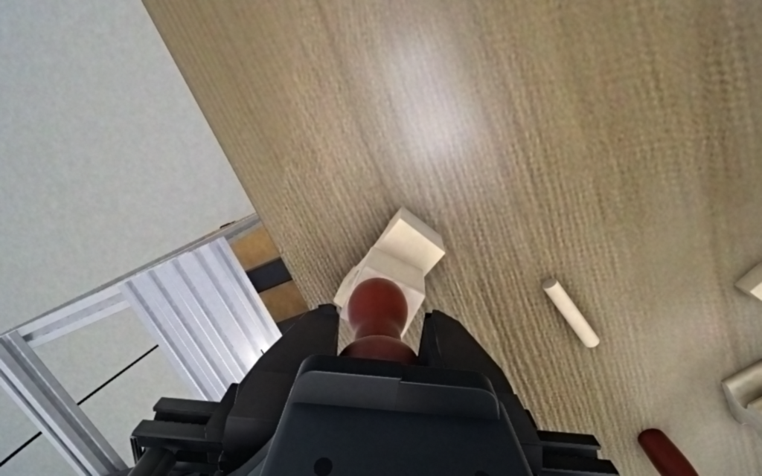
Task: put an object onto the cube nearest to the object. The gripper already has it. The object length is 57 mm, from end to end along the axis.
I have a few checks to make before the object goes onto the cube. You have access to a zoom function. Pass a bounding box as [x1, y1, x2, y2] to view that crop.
[280, 200, 460, 380]
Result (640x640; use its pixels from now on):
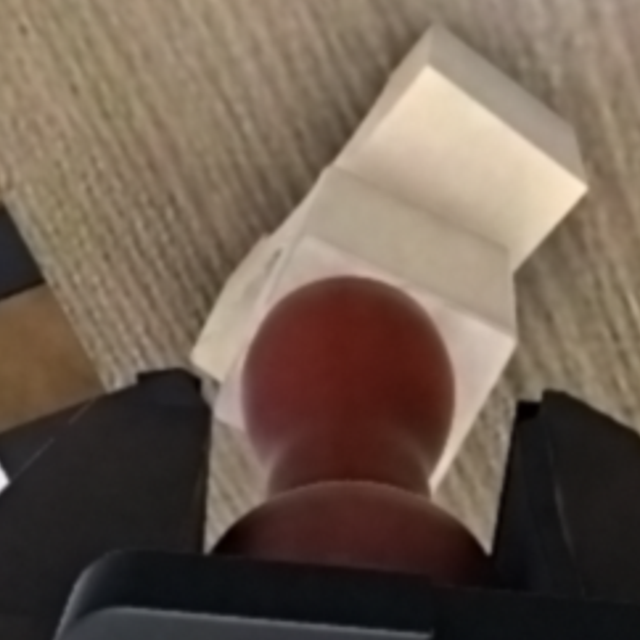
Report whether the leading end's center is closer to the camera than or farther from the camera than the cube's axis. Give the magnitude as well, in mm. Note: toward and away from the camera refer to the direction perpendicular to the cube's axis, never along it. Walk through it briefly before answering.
Leading end at [347, 362], cube at [362, 382]
Gap along the axis ≈ 3.1 mm
Pushed straight on, it lands at [350, 350]
Its miss has a component of 28.4 px closer to the camera
Scale that way ≈ 7.18 px/mm
Offset = 28.4 / 7.18 = 4.0 mm
So: 4.0 mm closer
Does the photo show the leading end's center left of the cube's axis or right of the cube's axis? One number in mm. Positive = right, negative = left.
-2.3
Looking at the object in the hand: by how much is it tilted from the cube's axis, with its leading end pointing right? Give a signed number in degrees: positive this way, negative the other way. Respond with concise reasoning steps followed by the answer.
Leading end at [347, 362]
30 mm back along its center line: [347, 516]
If it were straight, that would be at [314, 512]
The difference has a component of 33.6 px right
At about 10.35 px/mm, that's 33.6 / 10.35 = 3.2 mm
Its tail end leans asin(3.2 / 30) = 6° that way, so its leading end points left
So: -6
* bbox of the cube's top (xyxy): [206, 233, 526, 520]
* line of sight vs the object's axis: 29°
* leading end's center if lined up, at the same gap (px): [360, 394]
